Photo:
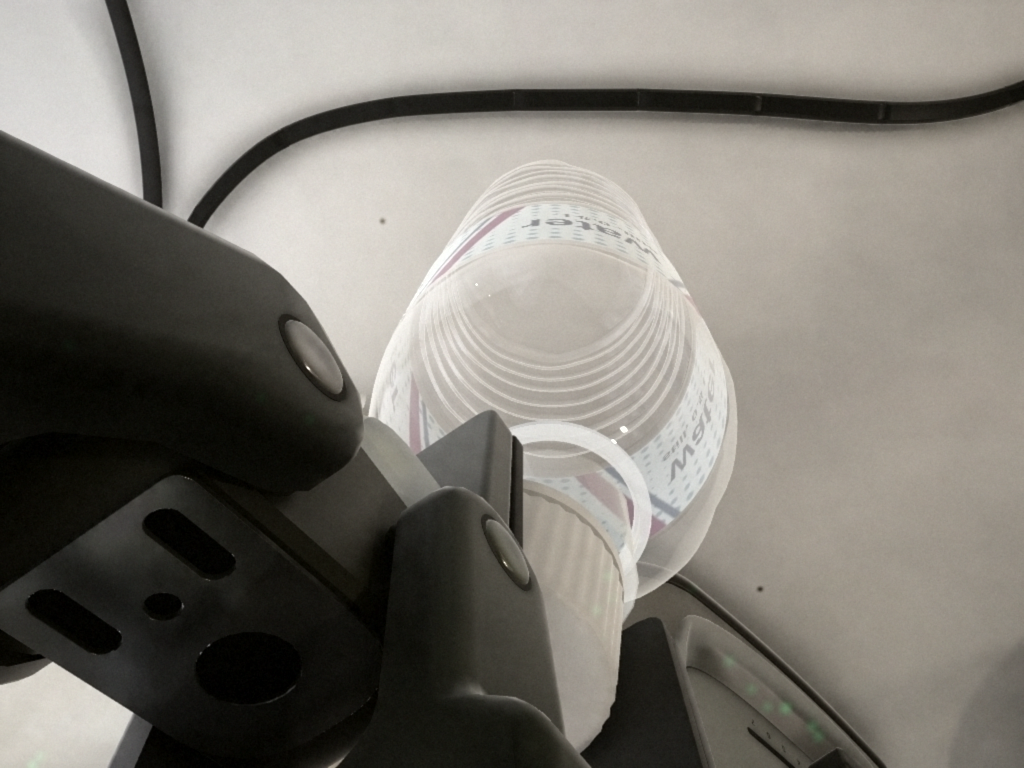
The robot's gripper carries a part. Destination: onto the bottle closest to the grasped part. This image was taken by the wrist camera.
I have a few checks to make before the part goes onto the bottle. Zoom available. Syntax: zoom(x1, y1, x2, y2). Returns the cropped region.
zoom(310, 350, 710, 750)
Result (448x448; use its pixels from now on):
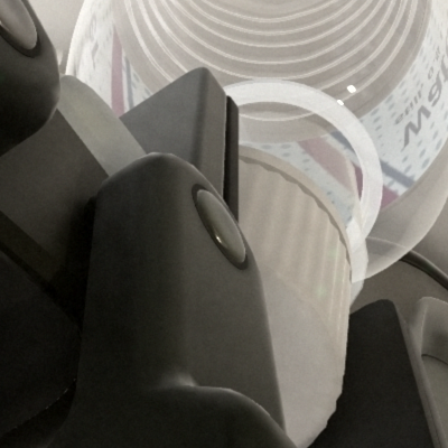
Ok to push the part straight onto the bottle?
No. Swing the part's tail end 6 degrees right, pivoting on its leading end. Shift the part 4.8 mm right and 2.2 mm farther from the camera. Then slide it straight on.
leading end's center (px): (221, 258)
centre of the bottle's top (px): (266, 259)
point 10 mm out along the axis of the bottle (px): (265, 313)
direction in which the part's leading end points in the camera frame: [0.14, -0.35, 0.93]
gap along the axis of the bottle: 3.9 mm
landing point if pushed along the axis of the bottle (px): (223, 239)
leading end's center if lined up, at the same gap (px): (265, 279)
